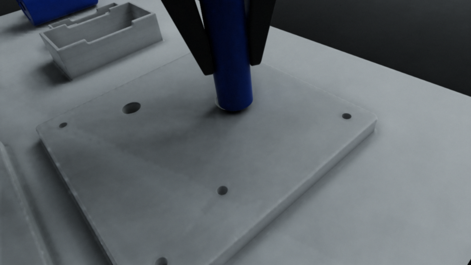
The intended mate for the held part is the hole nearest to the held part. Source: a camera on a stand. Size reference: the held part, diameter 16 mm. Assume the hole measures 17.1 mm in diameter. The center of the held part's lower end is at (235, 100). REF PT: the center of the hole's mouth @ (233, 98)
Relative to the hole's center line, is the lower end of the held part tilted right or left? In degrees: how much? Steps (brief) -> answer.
Lower end at (235, 100)
30 mm back along its center line: (227, 39)
If it were straight, that would be at (227, 39)
The difference has a component of 0.7 px left
At about 2.54 px/mm, that's 0.7 / 2.54 = 0.3 mm
Its top leans asin(0.3 / 30) = 1° that way, so its lower end points right
Answer: right, 1°
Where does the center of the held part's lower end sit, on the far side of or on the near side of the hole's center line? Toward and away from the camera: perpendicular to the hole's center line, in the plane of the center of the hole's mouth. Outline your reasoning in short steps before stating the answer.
Lower end at (235, 100), hole at (233, 98)
Gap along the axis ≈ 1.8 mm
Pushed straight in, it lands at (236, 103)
Its miss has a component of 5.5 px to the near side
Scale that way ≈ 1.28 px/mm
Offset = 5.5 / 1.28 = 4.3 mm
Answer: near side
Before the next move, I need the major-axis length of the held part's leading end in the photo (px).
35 px
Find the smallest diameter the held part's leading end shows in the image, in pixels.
21 px
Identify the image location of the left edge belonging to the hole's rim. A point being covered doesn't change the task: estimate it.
(215, 101)
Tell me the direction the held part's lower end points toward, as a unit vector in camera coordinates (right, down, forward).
[0.11, 0.74, 0.66]
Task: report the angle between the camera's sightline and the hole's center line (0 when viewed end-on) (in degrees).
54°
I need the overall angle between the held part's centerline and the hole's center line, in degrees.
1°
